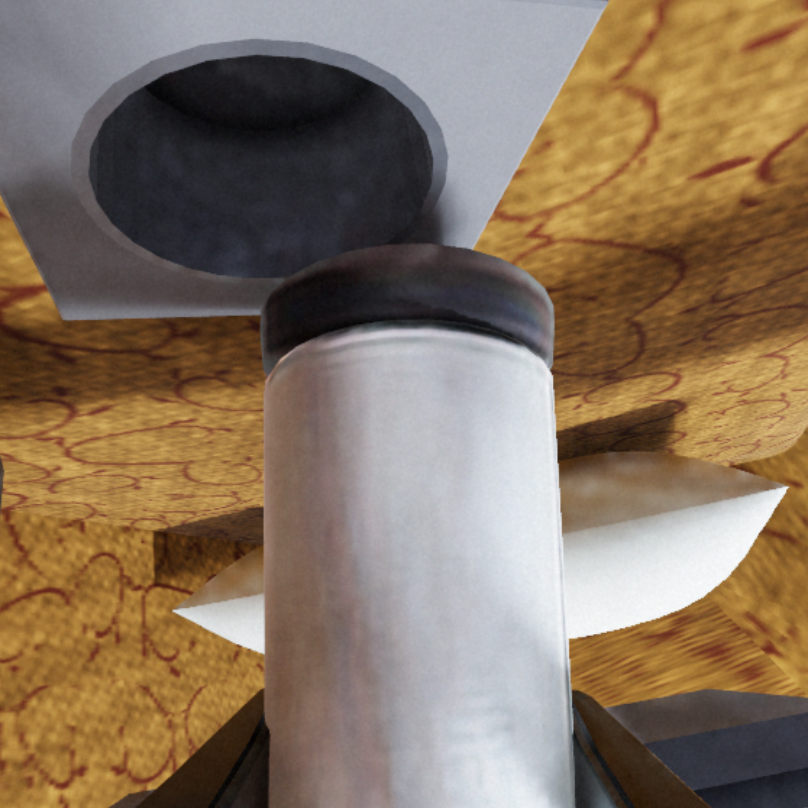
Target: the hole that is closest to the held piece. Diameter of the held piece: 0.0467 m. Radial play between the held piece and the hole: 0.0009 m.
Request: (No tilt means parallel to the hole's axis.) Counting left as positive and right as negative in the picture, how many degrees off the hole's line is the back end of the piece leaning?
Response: 7°
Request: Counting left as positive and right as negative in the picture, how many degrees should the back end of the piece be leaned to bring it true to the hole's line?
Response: -7°
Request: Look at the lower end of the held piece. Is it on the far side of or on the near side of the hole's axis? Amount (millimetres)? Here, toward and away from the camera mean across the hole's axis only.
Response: 16.8 mm to the far side
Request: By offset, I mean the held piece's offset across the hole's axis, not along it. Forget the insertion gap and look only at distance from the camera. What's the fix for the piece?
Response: Move it toward the camera.
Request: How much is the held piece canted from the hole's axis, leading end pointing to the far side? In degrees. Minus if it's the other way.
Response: 5
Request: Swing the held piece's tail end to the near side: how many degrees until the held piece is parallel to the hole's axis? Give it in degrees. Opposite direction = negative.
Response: -5
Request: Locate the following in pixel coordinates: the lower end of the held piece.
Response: [407, 333]
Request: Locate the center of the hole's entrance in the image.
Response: [270, 191]
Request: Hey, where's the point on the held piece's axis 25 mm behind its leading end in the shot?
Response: [412, 481]
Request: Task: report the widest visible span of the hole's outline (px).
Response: 344
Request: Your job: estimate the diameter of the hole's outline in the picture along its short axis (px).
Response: 222
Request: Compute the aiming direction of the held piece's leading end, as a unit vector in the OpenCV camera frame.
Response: [-0.02, -0.89, 0.46]
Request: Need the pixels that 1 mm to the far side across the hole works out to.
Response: 4.4
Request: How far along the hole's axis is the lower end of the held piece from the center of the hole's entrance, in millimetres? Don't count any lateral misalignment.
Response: 17.8 mm
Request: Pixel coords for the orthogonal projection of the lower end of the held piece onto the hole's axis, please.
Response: [279, 296]
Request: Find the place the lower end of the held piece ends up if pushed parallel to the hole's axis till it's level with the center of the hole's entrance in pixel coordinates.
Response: [391, 241]
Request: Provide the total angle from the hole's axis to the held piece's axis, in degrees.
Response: 8
